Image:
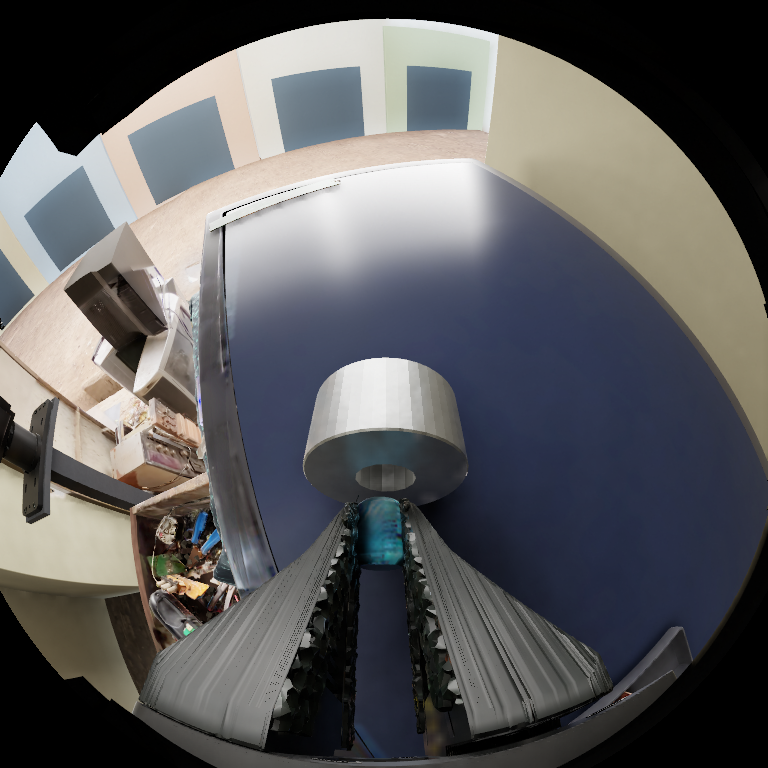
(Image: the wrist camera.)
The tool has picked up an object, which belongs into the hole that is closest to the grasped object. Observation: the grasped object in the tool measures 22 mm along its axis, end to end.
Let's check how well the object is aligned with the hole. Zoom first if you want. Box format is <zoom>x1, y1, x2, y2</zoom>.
<zoom>330, 420, 480, 570</zoom>
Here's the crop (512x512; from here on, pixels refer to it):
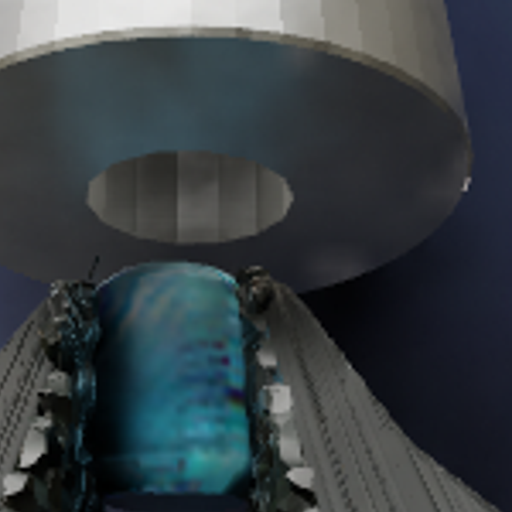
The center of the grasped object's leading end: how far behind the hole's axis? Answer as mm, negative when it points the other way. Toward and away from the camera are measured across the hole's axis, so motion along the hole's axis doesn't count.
1.9
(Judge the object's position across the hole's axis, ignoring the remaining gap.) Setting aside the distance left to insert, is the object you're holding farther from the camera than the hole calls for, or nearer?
Farther
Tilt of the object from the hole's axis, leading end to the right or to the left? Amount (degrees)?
0°
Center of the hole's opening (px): [189, 201]
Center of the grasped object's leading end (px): [172, 287]
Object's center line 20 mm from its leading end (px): [170, 482]
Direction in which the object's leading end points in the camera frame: [0.00, -0.69, 0.72]
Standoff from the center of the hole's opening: 8.8 mm
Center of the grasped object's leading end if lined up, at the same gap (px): [189, 279]
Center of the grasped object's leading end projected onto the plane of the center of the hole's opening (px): [173, 209]
